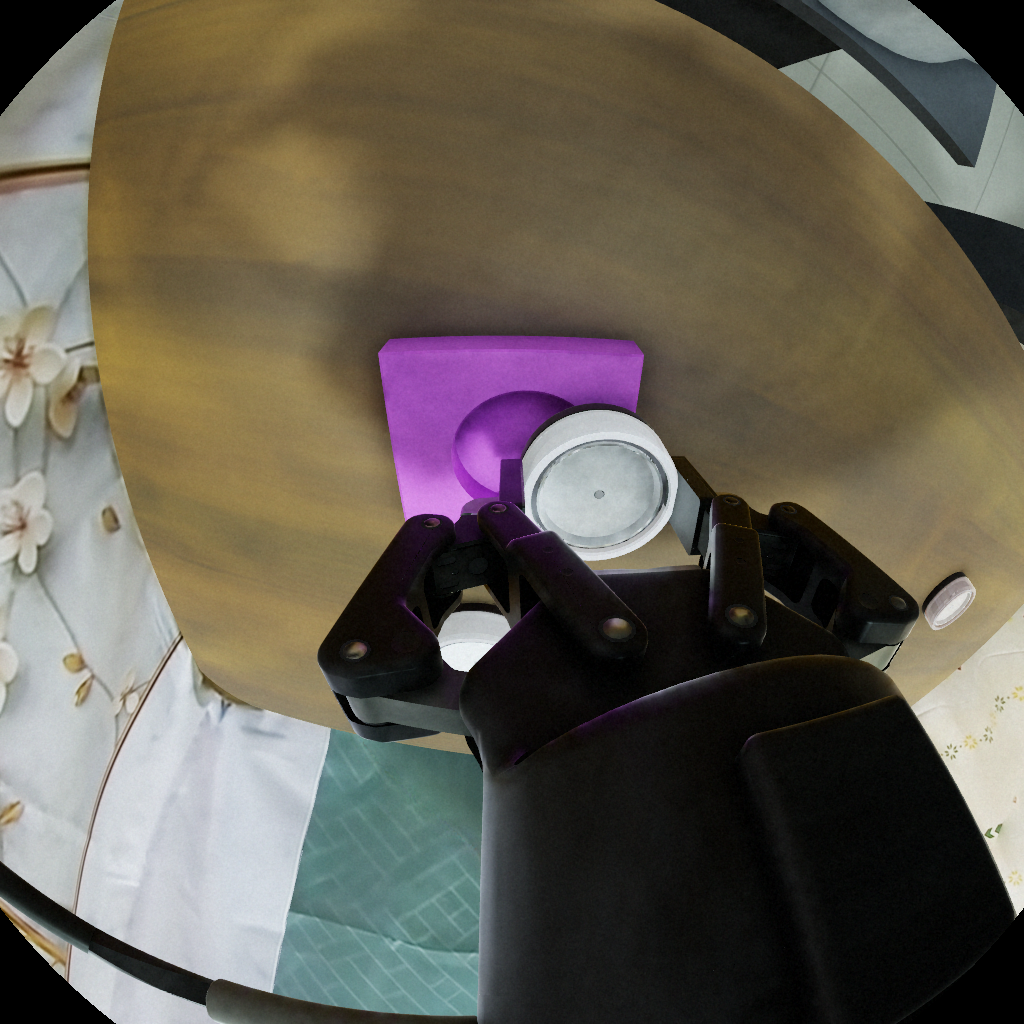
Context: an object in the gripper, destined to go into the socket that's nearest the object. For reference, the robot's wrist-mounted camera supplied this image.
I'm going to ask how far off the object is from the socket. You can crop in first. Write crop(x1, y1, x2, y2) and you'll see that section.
crop(260, 250, 720, 710)
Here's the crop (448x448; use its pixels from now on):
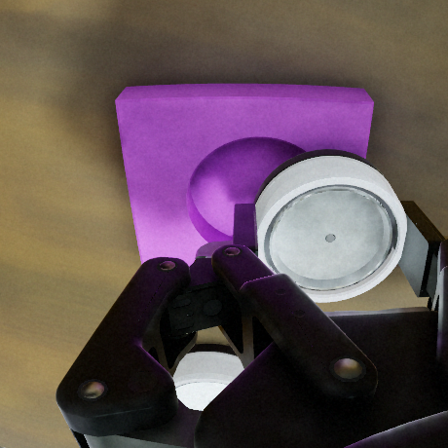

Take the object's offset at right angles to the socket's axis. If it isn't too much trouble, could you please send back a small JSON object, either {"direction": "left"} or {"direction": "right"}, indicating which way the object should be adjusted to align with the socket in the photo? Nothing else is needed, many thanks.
{"direction": "left"}

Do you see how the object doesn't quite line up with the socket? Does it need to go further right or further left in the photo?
It needs to go further left.

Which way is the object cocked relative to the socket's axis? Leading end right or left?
Left

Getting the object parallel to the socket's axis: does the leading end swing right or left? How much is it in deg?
Right, 2°

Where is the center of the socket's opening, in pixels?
(258,203)

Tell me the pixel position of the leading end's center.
(323,212)

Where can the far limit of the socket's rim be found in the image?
(268,258)

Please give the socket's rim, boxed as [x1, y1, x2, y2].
[186, 136, 331, 259]

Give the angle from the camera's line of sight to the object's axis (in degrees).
34°

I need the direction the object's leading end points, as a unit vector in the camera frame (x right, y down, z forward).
[-0.01, -0.62, 0.79]

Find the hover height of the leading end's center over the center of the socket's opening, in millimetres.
7 mm

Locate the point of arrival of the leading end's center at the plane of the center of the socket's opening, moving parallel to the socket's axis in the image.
(320,203)

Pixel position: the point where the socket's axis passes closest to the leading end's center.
(259,212)
